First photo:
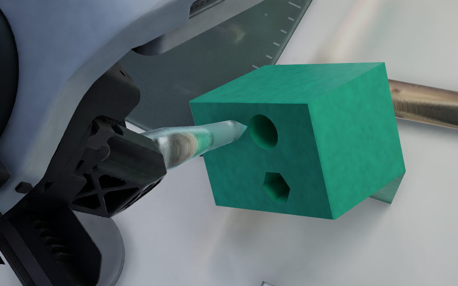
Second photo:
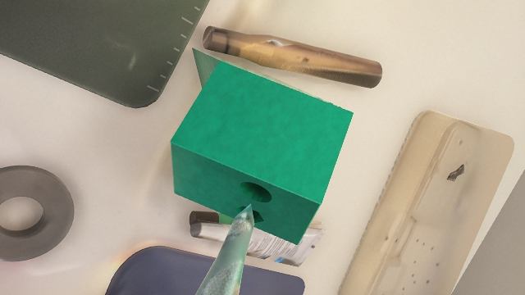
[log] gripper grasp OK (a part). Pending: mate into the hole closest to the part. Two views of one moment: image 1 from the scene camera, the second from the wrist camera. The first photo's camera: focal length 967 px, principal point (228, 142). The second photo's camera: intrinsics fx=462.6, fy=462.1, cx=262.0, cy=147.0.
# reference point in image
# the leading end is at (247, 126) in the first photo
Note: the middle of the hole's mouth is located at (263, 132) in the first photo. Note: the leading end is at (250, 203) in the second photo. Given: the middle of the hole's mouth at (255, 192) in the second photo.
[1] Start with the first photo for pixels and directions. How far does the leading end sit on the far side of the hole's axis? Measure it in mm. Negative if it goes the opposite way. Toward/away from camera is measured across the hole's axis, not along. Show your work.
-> The first photo: leading end at (247, 126), hole at (263, 132)
The second photo: leading end at (250, 203), hole at (255, 192)
Let g be the gap along the axis, d the offset away from the first photo's camera, and s the offset downward in the first photo
s ≈ -4.8 mm
In the first photo it looks 4.1 mm out along the axis: 0.74 g + 0.68 d + 0.01 s = 4.1
In the second photo it looks 0.2 mm across the axis (right is positive): -0.9 d + 0.43 s = 0.2
Solving: g = 7.9 mm, d = -2.5 mm
Answer: -2.5
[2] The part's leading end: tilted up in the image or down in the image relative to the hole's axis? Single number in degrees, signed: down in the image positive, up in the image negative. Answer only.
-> +8
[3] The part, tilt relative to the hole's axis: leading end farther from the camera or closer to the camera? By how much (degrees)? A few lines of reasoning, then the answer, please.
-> If it were straight, the part would be seen about 48° from end-on
It's seen about 41° from end-on
Its tail end leans 48 - 41 = 7° closer to the camera, so its leading end points farther from the camera
Answer: 7° farther
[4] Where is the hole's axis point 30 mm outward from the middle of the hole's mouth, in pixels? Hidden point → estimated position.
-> (210, 160)
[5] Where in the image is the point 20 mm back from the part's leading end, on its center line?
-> (213, 135)
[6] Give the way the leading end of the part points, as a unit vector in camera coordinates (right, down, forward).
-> [0.64, -0.19, 0.74]
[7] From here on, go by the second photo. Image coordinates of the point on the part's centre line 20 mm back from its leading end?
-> (236, 244)
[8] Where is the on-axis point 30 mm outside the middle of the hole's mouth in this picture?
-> (226, 256)
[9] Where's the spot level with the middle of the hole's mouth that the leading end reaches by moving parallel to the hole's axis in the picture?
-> (258, 187)
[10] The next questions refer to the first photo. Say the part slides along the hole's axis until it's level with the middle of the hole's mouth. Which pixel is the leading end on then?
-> (261, 119)
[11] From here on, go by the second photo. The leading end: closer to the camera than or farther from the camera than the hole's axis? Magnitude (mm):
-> 5.4 mm closer
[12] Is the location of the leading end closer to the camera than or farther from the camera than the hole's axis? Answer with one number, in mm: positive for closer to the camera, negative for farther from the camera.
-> +5.4
